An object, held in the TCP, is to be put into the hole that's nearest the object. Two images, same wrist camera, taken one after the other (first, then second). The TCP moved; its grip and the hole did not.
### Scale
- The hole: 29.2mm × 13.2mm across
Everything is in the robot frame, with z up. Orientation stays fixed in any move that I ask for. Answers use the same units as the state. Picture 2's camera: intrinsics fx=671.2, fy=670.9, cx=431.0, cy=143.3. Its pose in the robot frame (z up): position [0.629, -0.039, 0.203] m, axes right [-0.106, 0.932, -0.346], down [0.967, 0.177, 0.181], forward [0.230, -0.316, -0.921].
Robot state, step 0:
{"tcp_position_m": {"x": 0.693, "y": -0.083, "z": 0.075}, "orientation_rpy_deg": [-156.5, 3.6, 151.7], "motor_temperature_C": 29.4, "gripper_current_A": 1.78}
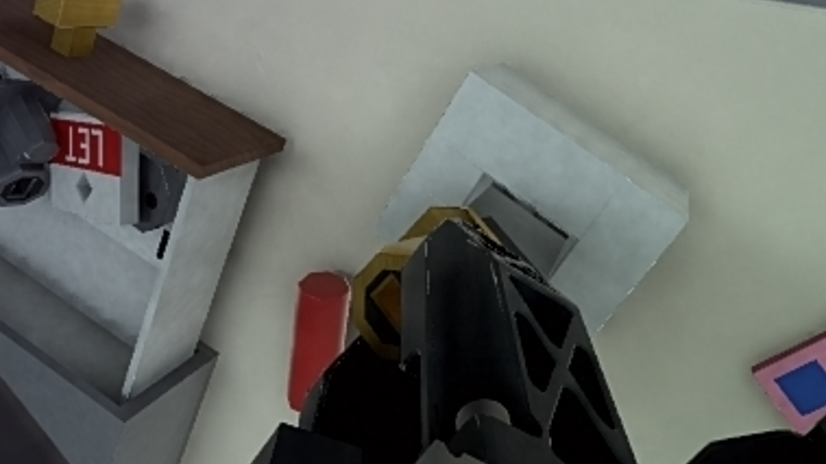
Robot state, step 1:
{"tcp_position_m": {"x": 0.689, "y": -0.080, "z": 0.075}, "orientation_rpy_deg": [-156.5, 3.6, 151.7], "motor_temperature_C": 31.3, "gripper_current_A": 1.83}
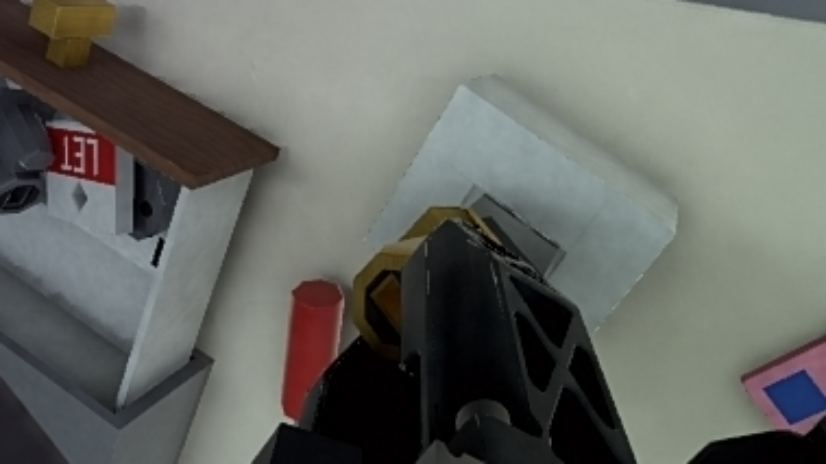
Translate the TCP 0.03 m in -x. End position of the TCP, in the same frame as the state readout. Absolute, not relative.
{"x": 0.659, "y": -0.080, "z": 0.075}
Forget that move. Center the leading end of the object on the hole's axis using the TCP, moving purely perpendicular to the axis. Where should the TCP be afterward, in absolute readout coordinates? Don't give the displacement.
{"x": 0.685, "y": -0.083, "z": 0.075}
